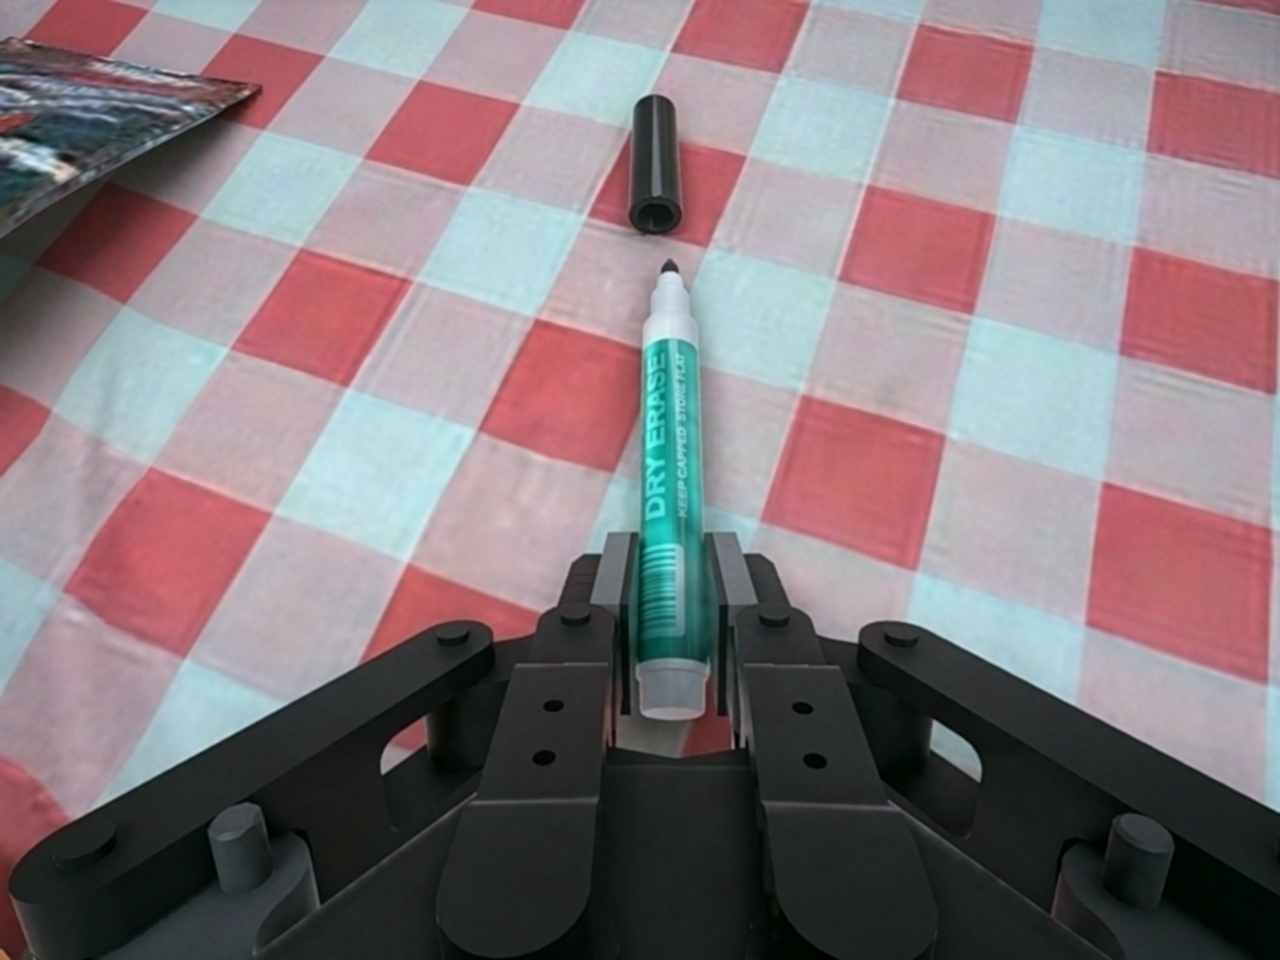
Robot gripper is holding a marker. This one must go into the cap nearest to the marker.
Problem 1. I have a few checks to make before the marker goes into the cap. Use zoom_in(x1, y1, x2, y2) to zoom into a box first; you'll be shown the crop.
zoom_in(600, 150, 840, 390)
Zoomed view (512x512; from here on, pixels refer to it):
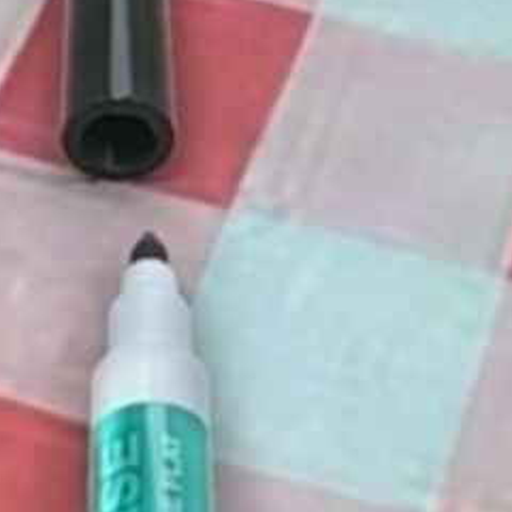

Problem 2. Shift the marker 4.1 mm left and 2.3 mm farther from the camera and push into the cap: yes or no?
No. Swing the marker's back end 7.3° farther from the camera, pivoting on its leading end. Then make that move, and guide it straight in.
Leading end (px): [148, 234]
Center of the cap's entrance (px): [118, 142]
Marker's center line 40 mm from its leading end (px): [150, 465]
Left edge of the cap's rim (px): [79, 143]
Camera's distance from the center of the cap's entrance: 22.8 cm
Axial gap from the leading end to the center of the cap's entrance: 18.4 mm
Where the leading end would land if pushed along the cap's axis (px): [147, 129]
